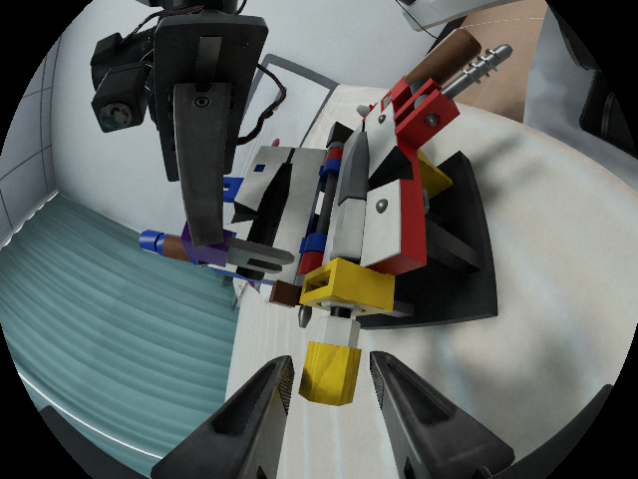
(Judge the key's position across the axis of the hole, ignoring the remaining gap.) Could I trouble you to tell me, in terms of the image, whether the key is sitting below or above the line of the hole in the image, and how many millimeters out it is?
Above, 2.9 mm

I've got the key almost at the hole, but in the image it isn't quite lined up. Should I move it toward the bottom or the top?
bottom

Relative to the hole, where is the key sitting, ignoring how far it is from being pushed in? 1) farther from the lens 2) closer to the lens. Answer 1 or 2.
1

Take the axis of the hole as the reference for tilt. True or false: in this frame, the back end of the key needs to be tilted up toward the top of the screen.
True

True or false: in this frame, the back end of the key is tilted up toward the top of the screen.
False

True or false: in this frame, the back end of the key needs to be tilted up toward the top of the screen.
True
